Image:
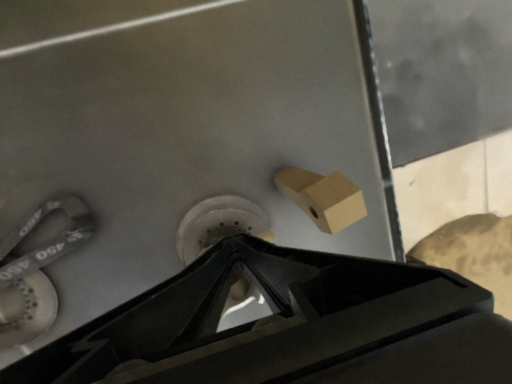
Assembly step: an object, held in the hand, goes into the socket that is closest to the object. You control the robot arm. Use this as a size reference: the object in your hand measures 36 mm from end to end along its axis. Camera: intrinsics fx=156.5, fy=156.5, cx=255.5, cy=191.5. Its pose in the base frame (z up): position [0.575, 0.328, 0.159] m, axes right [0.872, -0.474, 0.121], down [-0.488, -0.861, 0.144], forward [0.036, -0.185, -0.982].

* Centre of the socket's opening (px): (313, 212)
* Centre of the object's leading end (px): (274, 235)
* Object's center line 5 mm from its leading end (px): (266, 238)
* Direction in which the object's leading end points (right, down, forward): [0.95, -0.24, 0.21]
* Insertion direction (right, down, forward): [0.87, -0.49, 0.04]
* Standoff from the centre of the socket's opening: 28 mm
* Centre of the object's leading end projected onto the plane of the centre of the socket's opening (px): (314, 212)

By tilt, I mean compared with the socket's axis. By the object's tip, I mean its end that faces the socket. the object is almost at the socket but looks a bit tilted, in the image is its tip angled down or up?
its tip is angled down.

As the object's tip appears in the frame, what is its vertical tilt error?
Tip tilted down

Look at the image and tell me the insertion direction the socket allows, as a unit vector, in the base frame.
[1.00, 0.00, 0.00]

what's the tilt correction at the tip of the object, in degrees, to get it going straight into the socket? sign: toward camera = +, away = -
+14°

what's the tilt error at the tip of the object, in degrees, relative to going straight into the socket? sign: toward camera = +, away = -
-14°
